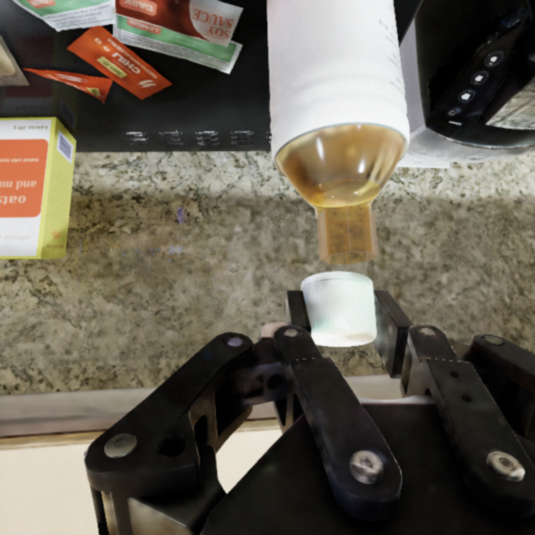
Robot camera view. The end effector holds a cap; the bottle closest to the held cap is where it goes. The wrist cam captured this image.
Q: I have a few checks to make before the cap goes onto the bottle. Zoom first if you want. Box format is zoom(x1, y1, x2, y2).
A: zoom(250, 210, 420, 380)
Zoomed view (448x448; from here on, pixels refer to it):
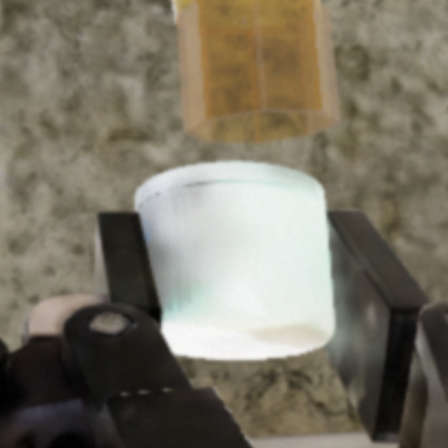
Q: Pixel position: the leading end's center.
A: (227, 197)
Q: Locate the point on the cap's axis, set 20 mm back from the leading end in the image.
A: (230, 311)
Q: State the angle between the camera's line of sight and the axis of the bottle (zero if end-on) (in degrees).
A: 78 degrees
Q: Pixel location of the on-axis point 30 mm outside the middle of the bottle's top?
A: (276, 300)
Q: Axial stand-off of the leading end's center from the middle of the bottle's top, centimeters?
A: 1.2 cm
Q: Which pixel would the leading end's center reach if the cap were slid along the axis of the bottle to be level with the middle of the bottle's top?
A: (221, 126)
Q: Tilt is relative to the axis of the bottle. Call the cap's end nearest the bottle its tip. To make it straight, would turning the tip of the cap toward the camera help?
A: Yes
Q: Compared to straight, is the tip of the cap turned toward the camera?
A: No
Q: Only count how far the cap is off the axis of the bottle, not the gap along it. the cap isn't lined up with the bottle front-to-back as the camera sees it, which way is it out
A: forward, toward the camera
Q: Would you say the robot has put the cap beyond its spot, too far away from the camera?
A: No
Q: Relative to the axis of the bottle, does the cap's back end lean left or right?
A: Left
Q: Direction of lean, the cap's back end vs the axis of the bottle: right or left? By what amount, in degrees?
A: Left, 3 degrees
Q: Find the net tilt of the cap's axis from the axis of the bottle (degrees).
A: 14 degrees
